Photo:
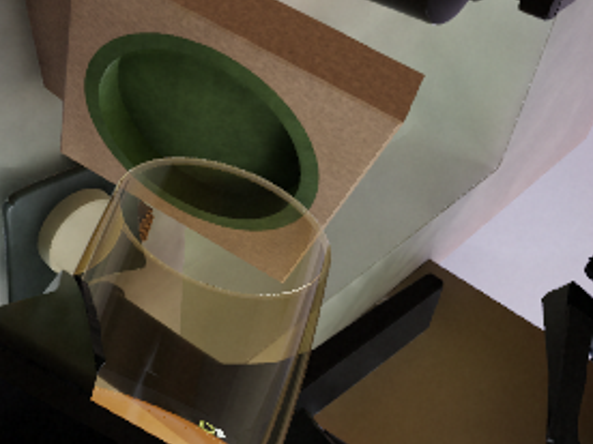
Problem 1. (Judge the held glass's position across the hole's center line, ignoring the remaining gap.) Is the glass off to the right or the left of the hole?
It's off to the right.
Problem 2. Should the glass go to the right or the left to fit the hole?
It should go to the left.
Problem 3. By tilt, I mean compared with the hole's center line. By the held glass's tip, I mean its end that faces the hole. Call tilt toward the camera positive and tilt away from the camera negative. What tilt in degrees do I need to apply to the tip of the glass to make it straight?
+3°
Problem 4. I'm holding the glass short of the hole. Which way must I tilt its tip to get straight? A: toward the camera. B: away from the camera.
A
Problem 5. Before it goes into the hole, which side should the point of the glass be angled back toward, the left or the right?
It should be angled back toward the right.
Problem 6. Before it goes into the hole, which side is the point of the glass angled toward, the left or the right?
It's angled toward the left.
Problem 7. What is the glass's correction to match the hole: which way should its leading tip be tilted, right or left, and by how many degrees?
Right, 9 degrees
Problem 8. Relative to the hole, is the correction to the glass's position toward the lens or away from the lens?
Toward the lens
